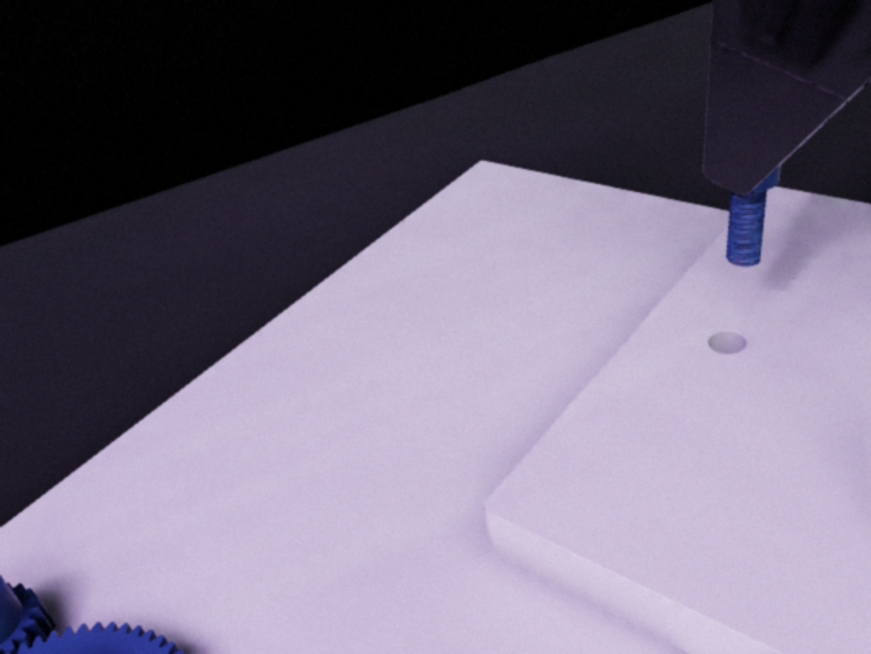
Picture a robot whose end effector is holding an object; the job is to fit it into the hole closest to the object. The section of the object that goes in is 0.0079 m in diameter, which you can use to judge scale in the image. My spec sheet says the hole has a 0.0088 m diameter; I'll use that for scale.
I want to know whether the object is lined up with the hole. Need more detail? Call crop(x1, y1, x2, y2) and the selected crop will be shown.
crop(641, 180, 871, 410)
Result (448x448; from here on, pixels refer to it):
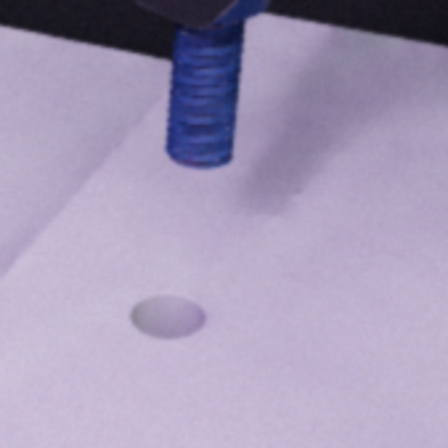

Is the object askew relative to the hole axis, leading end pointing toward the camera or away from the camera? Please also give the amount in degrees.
Toward, 6°

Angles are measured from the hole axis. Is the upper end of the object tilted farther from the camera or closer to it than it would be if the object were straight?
farther

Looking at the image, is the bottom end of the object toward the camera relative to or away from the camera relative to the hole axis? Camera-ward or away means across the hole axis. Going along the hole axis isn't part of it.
Away

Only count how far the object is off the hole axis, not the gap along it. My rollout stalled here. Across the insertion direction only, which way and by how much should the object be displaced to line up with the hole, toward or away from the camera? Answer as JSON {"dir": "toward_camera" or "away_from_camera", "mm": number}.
{"dir": "toward_camera", "mm": 7.1}

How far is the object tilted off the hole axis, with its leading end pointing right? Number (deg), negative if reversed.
-2

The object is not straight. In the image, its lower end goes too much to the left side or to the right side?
left
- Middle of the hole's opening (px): (167, 315)
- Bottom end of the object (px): (198, 154)
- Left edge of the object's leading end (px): (164, 152)
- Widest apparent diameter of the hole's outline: 73 px
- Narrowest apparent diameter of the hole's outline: 43 px
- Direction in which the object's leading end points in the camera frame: [0.10, 0.84, 0.53]
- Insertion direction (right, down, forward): [0.16, 0.79, 0.59]
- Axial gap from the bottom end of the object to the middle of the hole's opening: 19.8 mm
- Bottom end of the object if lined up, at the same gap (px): (172, 186)
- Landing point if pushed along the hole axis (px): (192, 282)
